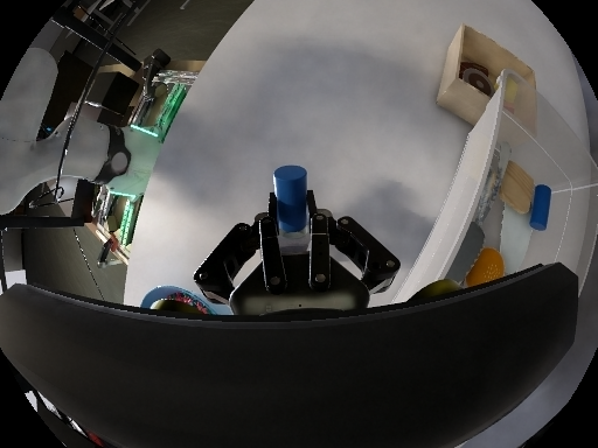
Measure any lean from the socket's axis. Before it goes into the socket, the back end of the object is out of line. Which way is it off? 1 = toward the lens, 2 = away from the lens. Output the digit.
1
